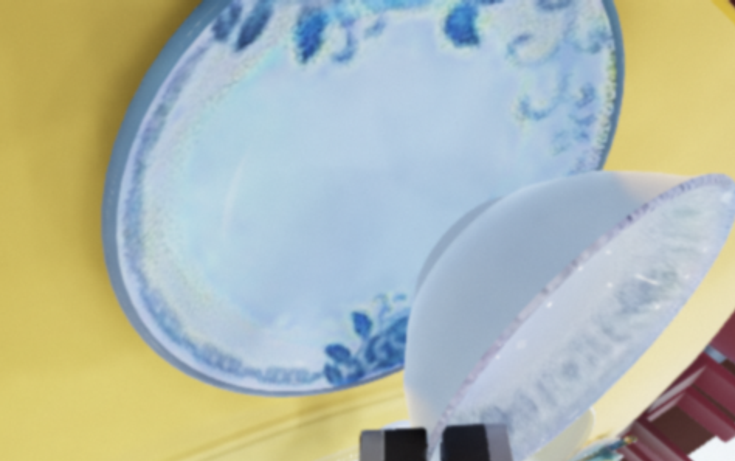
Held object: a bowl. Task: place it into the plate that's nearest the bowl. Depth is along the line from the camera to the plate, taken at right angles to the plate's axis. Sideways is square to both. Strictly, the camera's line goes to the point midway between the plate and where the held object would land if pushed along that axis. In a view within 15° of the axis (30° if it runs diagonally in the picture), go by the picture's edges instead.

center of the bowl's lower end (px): x=476, y=266
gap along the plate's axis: 17.2 mm
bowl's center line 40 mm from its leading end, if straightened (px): x=550, y=359
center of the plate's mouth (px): x=413, y=238

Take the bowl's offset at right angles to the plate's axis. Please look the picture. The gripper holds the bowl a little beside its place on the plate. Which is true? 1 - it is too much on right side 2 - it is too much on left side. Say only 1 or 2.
1

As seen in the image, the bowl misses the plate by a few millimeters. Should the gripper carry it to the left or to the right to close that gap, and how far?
To the left, 10.5 mm
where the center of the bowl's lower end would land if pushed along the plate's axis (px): x=448, y=231
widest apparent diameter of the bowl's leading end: 158 px
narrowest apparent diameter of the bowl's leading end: 80 px
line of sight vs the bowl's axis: 60°

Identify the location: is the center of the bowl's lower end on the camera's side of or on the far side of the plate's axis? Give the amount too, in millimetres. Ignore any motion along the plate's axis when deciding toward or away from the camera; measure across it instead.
far side, 9.0 mm

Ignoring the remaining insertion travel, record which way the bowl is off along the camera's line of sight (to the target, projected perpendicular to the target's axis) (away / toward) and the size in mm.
Away, 9.0 mm
